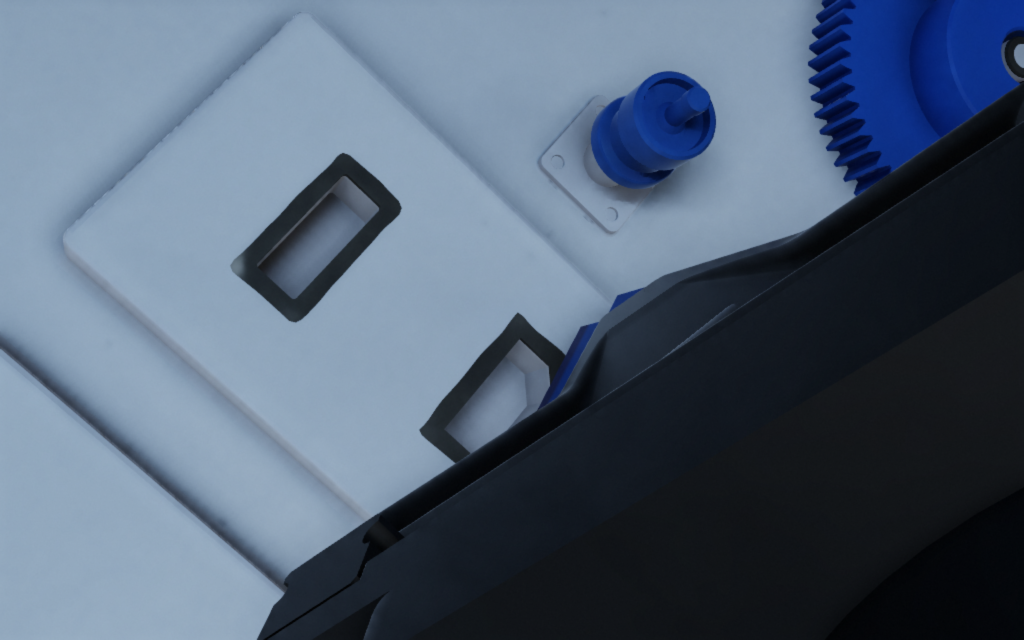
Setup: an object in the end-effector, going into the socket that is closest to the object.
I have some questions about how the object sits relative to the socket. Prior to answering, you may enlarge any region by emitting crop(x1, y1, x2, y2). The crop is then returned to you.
crop(360, 240, 710, 590)
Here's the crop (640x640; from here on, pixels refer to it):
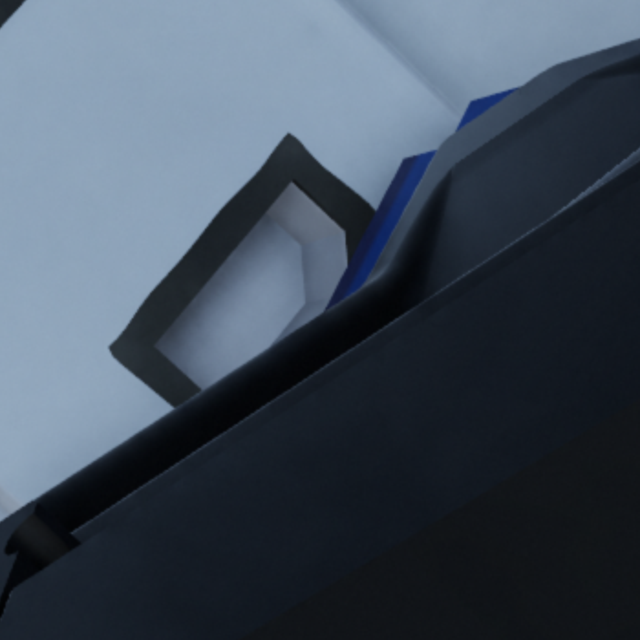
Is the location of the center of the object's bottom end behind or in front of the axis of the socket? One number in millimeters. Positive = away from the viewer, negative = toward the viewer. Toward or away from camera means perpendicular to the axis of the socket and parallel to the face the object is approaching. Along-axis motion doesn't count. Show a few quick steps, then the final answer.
Leading end at (396, 266), socket at (268, 302)
Gap along the axis ≈ 4.3 mm
Pushed straight in, it lands at (376, 272)
Its miss has a component of 112.9 px away from the viewer
Scale that way ≈ 11.31 px/mm
Offset = 112.9 / 11.31 = 10.0 mm
=> 10.0
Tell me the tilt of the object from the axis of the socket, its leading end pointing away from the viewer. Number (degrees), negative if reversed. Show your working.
Leading end at (396, 266)
10 mm back along its center line: (469, 252)
If it were straight, that would be at (446, 254)
The difference has a component of 23.4 px away from the viewer
At about 11.76 px/mm, that's 23.4 / 11.76 = 2.0 mm
Its rear end leans asin(2.0 / 10) = 12° that way, so its leading end points toward the viewer
=> -12
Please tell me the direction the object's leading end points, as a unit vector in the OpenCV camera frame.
[-0.52, 0.16, 0.84]
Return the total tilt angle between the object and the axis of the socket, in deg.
12°
